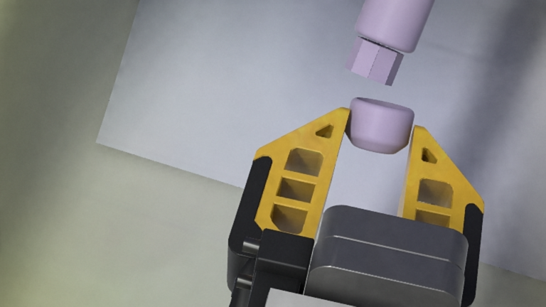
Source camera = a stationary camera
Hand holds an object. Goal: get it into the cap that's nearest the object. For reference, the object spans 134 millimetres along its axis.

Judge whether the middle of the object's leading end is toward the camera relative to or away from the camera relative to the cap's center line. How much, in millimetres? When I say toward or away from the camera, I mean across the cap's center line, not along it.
Hard to tell from this view: somewhere between 1.0 mm toward and 16.0 mm away. I'd look again from closer, or from another side.
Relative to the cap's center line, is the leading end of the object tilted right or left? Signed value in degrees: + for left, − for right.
10
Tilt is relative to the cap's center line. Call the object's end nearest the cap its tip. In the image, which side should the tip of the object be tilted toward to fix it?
Right
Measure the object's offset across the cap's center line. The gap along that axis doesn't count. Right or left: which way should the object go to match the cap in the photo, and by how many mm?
Right, 7.0 mm
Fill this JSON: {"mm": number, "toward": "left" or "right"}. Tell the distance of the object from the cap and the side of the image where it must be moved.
{"mm": 7.0, "toward": "right"}
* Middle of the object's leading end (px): [367, 76]
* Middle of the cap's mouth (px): [383, 103]
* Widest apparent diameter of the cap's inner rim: 56 px
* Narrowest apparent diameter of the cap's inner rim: 5 px
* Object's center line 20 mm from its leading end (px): [390, 21]
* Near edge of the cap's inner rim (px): [383, 106]
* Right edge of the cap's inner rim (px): [411, 109]
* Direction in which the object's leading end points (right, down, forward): [-0.37, 0.92, 0.12]
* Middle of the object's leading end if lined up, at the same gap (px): [388, 82]
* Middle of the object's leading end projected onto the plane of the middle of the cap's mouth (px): [363, 97]
